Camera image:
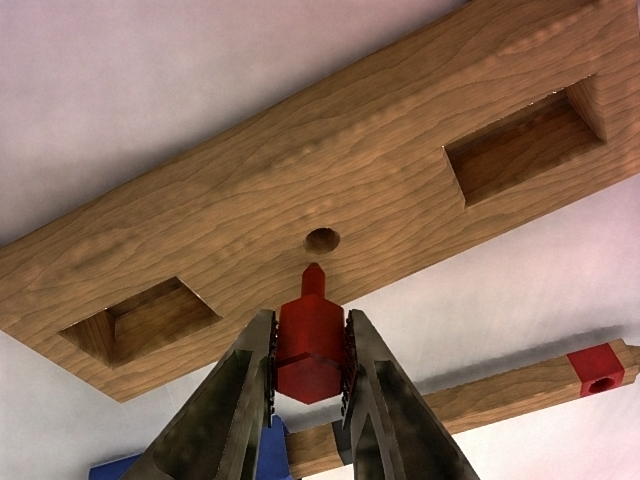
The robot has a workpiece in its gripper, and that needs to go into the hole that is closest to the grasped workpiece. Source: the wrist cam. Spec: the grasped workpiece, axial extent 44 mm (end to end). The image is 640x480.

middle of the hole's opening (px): (321, 241)
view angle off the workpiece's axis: 39.2°
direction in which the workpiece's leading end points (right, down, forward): [0.02, -0.60, 0.80]
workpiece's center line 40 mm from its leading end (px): (309, 369)
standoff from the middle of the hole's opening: 1.4 mm

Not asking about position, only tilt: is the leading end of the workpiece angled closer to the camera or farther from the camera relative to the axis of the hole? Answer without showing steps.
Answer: farther

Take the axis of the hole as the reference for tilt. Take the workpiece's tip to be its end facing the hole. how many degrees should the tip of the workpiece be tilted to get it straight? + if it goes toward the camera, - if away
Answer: +10.6°
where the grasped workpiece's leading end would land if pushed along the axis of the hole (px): (313, 262)
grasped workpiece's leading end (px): (314, 266)

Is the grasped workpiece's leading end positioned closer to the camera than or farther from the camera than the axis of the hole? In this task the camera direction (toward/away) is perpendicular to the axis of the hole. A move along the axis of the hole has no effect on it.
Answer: farther

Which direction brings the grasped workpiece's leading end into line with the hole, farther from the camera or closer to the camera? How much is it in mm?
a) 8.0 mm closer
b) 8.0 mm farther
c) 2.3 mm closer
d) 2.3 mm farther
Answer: a

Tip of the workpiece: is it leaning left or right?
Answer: Right.
